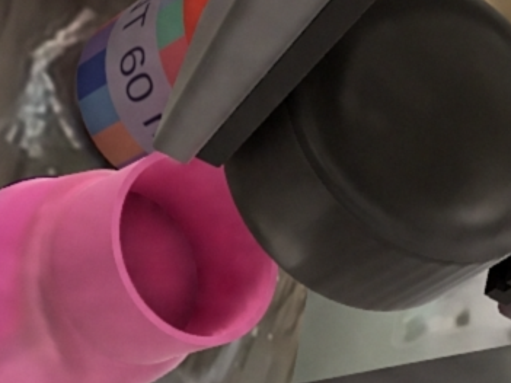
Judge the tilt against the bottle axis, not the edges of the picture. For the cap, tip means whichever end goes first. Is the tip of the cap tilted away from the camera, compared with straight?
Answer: Yes

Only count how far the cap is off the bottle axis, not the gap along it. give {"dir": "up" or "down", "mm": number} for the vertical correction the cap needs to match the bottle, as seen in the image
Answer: {"dir": "down", "mm": 1.5}

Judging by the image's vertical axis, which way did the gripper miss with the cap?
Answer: Up

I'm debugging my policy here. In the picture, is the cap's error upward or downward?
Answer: Upward

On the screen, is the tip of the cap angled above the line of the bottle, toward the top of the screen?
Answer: No

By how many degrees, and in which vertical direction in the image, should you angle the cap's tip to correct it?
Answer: 11° up

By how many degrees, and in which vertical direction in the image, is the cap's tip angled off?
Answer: 11° down

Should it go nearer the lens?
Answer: Yes

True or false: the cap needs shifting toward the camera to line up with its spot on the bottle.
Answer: True

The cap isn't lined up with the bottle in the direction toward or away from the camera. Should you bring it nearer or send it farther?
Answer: Nearer
